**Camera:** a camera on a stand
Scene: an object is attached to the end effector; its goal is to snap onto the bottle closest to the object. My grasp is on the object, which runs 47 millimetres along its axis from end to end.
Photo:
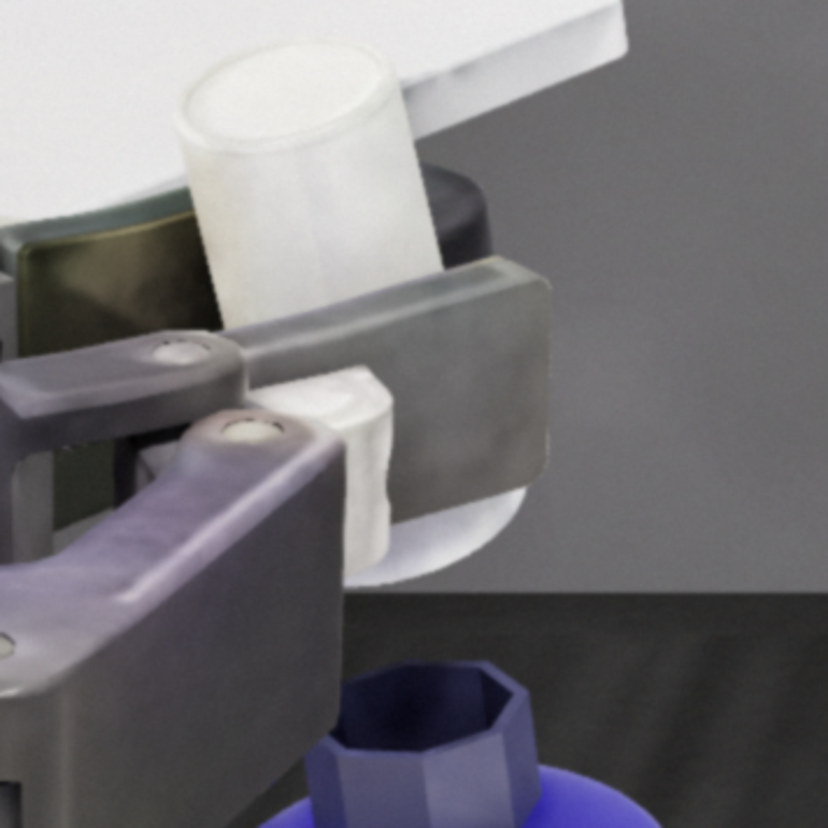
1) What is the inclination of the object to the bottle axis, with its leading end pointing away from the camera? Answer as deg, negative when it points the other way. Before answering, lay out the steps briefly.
If it were straight, the object would be seen about 67° from end-on
It's seen about 58° from end-on
Its top leans 67 - 58 = 9° closer to the camera, so its leading end points farther from the camera
=> 9
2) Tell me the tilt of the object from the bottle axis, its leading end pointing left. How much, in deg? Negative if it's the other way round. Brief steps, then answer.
Leading end at (384, 504)
30 mm back along its center line: (322, 243)
If it were straight, that would be at (345, 220)
The difference has a component of 25.7 px left
At about 10.47 px/mm, that's 25.7 / 10.47 = 2.5 mm
Its top leans asin(2.5 / 30) = 5° that way, so its leading end points right
=> -5
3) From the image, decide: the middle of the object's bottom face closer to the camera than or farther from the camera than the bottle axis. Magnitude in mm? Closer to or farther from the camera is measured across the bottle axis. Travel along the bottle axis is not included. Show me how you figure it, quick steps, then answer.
Leading end at (384, 504), bottle at (413, 707)
Gap along the axis ≈ 24.0 mm
Pushed straight on, it lands at (414, 722)
Its miss has a component of 14.5 px closer to the camera
Scale that way ≈ 4.36 px/mm
Offset = 14.5 / 4.36 = 3.3 mm
=> 3.3 mm closer
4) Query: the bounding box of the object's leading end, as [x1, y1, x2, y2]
[242, 424, 527, 589]
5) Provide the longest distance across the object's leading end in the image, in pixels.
290
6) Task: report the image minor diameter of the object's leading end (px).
154
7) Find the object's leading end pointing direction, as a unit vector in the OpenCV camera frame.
[0.19, 0.83, 0.52]
